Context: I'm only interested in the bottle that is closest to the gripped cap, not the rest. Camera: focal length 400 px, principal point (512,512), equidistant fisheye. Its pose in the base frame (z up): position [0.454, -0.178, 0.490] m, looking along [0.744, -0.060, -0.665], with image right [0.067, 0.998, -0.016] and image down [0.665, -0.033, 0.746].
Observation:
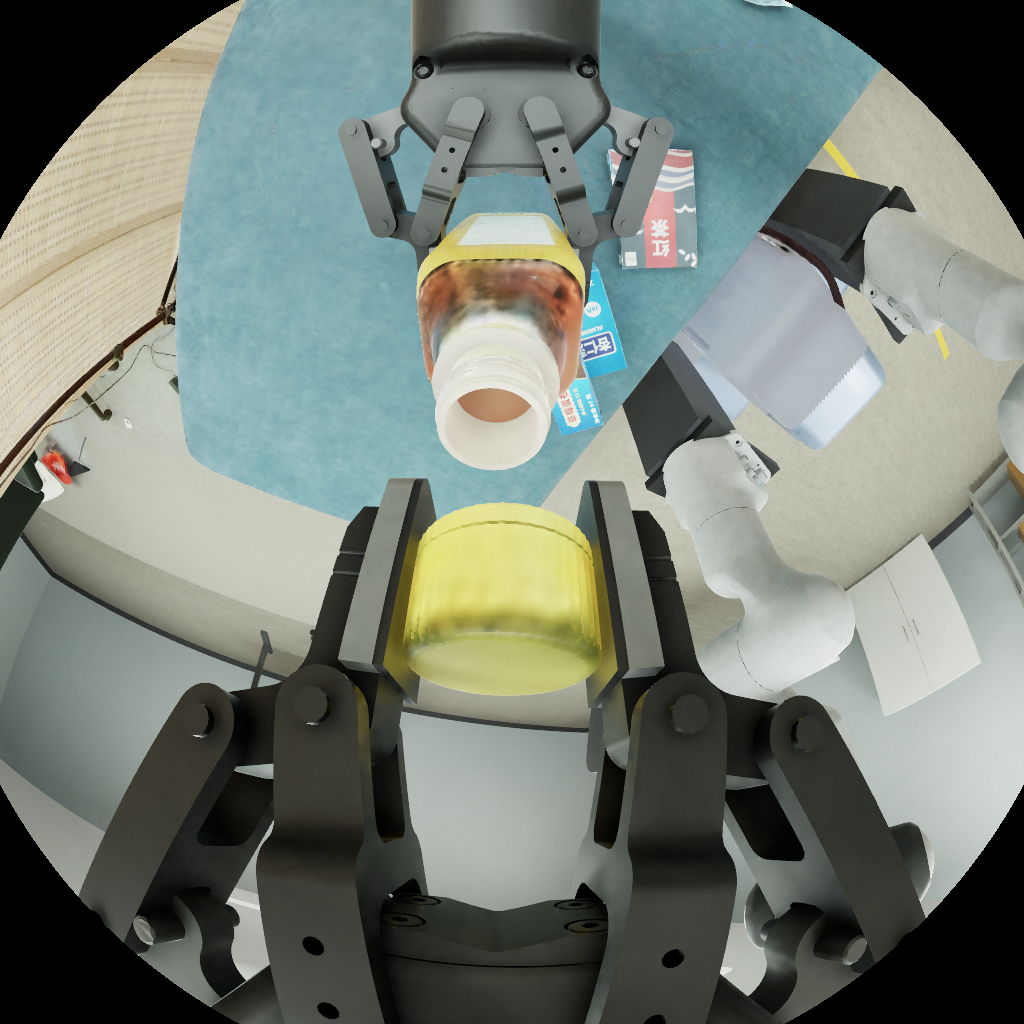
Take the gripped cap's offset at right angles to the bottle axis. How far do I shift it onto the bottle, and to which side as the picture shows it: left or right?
4 mm to the left
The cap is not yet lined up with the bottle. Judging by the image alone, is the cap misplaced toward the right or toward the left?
Toward the right
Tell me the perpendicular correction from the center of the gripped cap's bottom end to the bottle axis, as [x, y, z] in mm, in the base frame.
[-5.5, -3.3, 0.0]
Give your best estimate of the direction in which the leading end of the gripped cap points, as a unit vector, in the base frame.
[-0.01, 0.00, -1.00]
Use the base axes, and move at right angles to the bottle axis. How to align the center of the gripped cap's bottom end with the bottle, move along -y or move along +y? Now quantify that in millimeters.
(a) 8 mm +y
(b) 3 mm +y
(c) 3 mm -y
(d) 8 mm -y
c
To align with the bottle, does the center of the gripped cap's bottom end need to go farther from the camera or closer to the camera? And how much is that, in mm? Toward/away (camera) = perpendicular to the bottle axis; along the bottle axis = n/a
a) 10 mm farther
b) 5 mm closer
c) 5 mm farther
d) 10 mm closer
b
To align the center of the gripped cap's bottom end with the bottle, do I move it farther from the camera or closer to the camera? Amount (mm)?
5 mm closer
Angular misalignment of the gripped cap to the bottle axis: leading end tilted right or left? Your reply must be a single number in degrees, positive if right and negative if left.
0
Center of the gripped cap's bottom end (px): (504,558)
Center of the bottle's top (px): (491,429)
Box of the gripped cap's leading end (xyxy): [418, 499, 590, 599]
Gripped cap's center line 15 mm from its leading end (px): (502,635)
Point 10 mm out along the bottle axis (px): (489,458)
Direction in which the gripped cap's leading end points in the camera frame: [0.01, -0.75, 0.66]
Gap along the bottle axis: 31 mm
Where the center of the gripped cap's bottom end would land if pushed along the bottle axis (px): (508,447)
